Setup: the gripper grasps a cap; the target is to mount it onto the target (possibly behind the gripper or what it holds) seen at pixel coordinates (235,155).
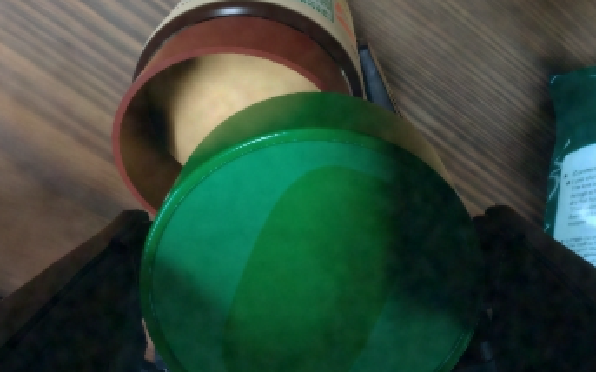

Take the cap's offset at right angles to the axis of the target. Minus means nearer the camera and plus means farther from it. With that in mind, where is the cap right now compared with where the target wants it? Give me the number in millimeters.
+10 mm

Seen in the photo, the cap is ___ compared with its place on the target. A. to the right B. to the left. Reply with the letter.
A

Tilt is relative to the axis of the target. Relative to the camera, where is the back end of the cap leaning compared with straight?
Toward the camera
